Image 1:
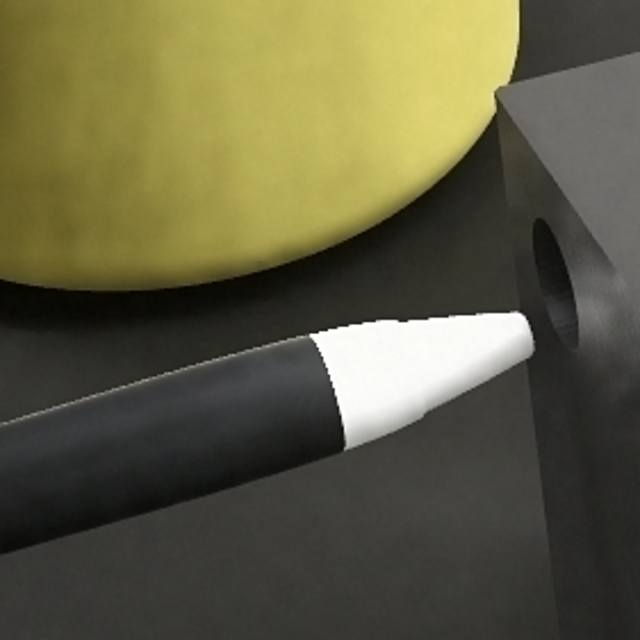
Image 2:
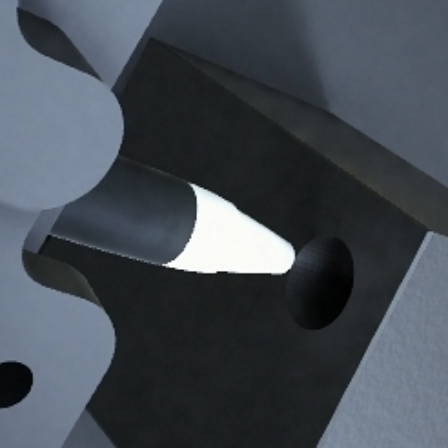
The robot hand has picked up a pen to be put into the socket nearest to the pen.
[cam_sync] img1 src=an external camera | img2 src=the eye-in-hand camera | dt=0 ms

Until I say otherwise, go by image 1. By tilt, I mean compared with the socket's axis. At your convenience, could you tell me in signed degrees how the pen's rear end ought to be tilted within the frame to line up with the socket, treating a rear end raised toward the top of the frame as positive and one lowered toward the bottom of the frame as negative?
+2°

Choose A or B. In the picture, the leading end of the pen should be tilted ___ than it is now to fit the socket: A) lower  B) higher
A

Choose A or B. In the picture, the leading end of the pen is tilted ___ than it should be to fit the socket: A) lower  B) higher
B

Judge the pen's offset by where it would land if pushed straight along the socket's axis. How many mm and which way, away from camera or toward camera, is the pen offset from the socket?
2.8 mm away from the camera.

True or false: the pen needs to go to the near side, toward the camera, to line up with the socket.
True

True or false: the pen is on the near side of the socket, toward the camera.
False

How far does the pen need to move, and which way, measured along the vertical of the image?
3.4 mm toward the top
